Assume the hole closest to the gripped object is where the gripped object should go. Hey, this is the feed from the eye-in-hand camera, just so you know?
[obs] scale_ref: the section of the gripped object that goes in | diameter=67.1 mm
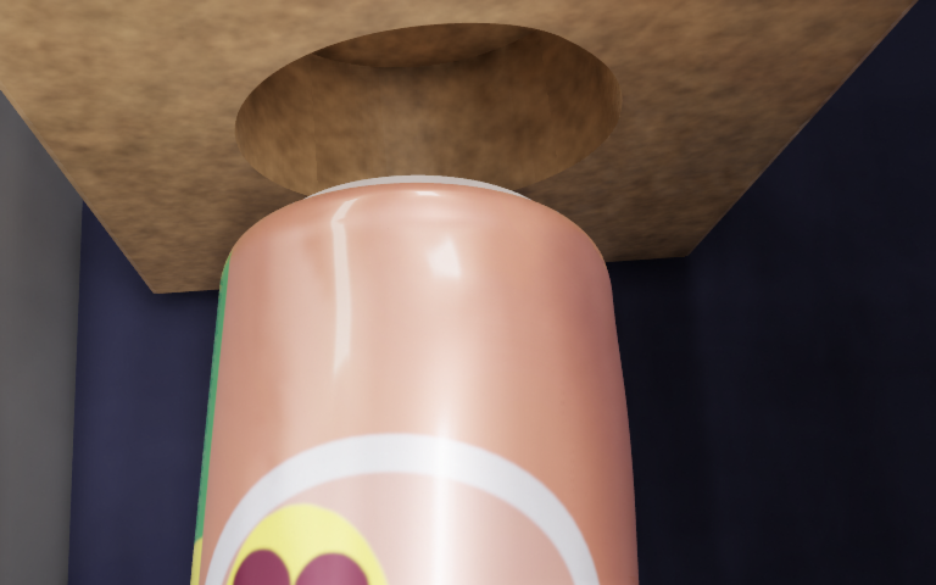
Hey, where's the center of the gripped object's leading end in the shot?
(420, 246)
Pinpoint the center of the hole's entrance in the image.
(431, 131)
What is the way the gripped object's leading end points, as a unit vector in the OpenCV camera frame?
[-0.01, -0.92, 0.39]
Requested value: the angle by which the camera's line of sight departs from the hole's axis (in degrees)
63°
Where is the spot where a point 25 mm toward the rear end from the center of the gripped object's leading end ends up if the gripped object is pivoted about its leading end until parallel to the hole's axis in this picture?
(433, 386)
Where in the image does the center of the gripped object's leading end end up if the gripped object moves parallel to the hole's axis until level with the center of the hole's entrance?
(409, 131)
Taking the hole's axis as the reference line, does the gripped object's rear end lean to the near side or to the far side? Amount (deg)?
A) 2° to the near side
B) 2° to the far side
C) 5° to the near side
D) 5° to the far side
C
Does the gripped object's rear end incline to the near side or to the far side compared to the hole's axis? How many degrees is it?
near side, 5°
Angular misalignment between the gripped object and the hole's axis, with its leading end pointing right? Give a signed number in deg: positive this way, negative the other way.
5
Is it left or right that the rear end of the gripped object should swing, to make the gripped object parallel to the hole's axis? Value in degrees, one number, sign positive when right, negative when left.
5
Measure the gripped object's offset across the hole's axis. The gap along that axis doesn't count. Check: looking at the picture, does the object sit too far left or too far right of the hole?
Too far left
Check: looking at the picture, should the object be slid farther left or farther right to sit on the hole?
Farther right
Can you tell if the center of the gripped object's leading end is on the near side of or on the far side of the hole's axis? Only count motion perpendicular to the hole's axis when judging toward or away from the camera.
near side
